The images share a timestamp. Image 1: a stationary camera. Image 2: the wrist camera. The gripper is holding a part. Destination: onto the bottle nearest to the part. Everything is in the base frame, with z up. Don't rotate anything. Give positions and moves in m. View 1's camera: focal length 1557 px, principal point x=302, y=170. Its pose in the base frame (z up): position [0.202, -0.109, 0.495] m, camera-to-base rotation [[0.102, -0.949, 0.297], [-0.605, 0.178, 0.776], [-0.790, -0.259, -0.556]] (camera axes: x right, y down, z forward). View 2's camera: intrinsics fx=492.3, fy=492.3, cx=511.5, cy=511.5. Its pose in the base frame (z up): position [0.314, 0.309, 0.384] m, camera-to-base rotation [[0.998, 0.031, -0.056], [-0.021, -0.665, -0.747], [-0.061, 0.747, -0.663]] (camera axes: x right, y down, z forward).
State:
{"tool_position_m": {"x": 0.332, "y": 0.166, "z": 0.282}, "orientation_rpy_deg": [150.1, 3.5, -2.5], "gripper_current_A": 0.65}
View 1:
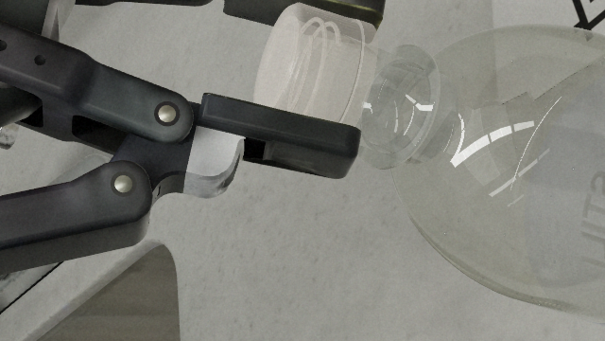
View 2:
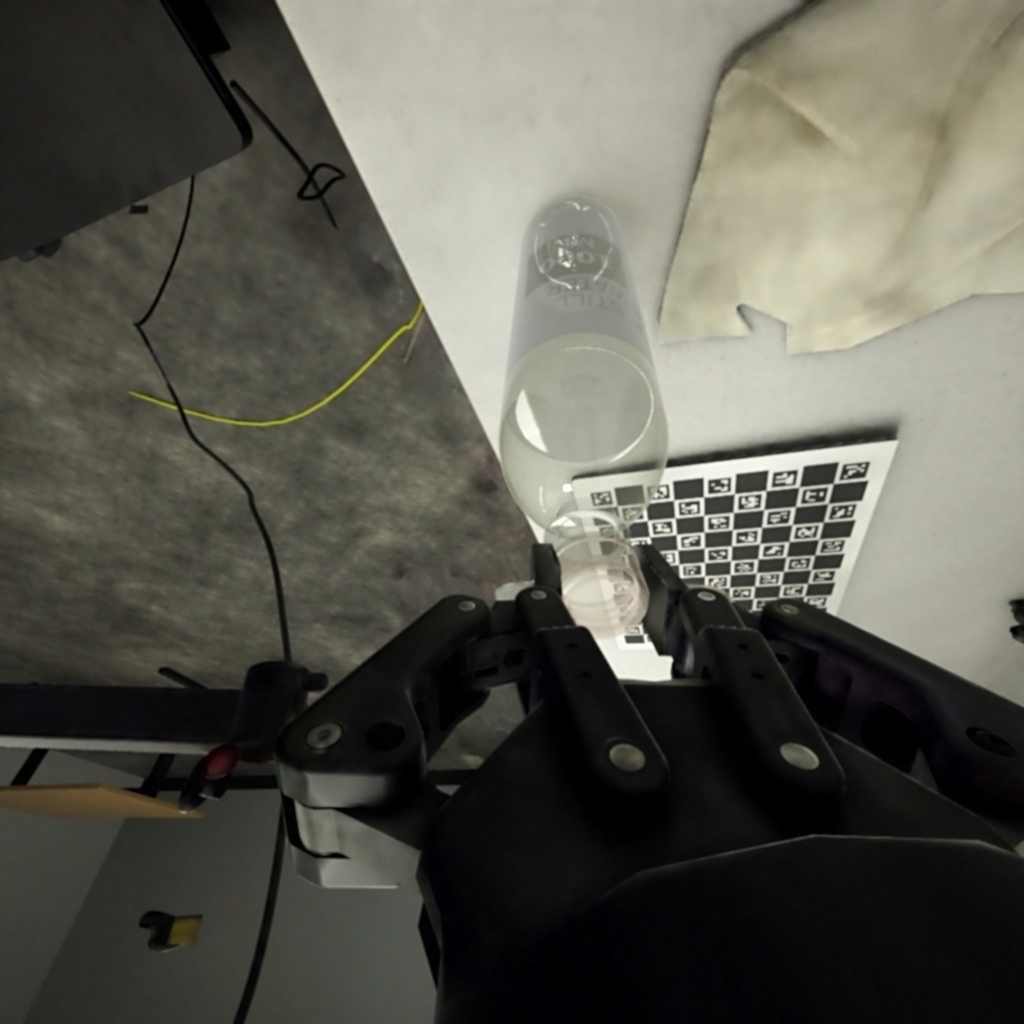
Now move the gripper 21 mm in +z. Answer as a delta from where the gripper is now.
{"x": 0.000, "y": 0.000, "z": 0.021}
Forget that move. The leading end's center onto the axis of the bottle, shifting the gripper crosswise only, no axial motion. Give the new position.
{"x": 0.331, "y": 0.165, "z": 0.282}
